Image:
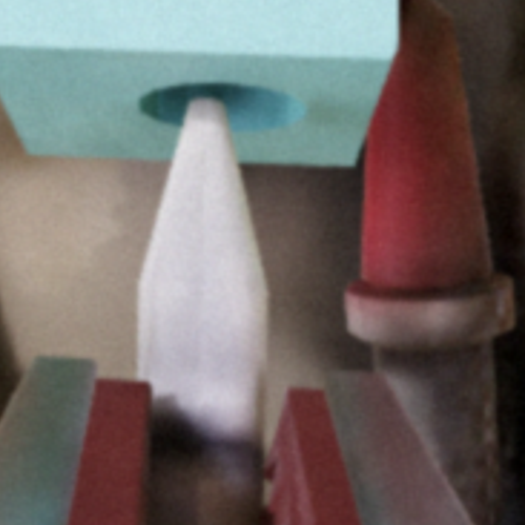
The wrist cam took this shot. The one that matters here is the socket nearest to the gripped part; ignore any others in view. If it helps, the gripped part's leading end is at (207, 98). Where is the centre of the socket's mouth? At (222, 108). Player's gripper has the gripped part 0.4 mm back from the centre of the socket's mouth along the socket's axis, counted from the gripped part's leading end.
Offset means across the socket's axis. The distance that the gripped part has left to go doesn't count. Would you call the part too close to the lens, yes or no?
Yes
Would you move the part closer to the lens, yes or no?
No
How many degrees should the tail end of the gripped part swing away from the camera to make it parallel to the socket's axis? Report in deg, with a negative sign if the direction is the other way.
-6
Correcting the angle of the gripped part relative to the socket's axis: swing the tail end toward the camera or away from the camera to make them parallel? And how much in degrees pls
Toward, 6 deg
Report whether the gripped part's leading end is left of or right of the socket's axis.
Left
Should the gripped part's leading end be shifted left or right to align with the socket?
Right
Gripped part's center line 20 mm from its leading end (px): (199, 455)
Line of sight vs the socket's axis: 73 deg
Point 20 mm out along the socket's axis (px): (209, 451)
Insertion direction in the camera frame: [0.04, -1.00, 0.04]
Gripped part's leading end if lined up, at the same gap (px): (221, 115)
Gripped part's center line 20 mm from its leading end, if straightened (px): (193, 454)
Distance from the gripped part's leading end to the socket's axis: 0.3 cm
